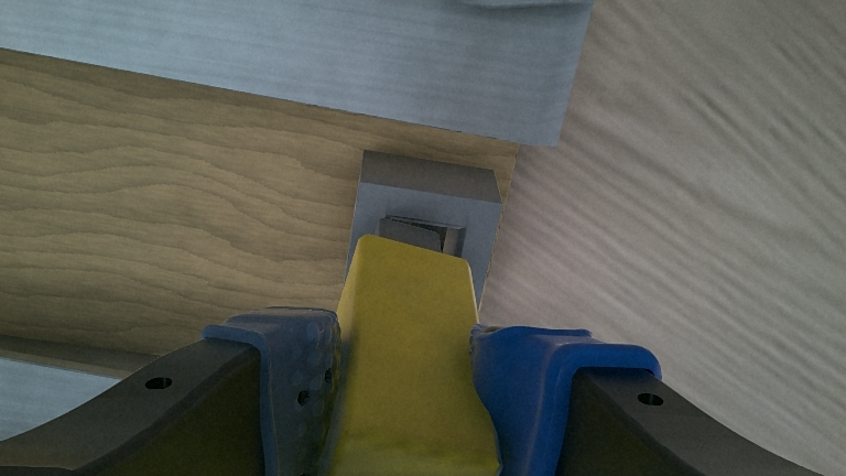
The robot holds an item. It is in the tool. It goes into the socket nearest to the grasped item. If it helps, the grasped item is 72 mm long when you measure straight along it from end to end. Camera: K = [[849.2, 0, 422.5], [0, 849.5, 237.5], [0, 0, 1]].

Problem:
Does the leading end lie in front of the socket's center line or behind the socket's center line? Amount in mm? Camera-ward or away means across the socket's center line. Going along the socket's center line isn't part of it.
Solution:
2.9 mm in front
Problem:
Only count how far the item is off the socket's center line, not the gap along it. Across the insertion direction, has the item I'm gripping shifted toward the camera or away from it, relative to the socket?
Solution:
It has shifted toward the camera.
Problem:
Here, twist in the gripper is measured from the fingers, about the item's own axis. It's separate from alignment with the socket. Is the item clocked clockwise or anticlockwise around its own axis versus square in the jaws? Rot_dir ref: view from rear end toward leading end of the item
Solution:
clockwise
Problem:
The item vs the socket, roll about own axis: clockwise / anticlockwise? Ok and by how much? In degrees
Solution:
7 degrees clockwise
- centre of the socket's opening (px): [419, 257]
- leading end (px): [400, 245]
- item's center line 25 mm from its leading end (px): [401, 310]
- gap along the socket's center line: 0.6 mm
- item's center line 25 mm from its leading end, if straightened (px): [400, 310]
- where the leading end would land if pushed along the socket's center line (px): [400, 244]
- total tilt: 0 degrees
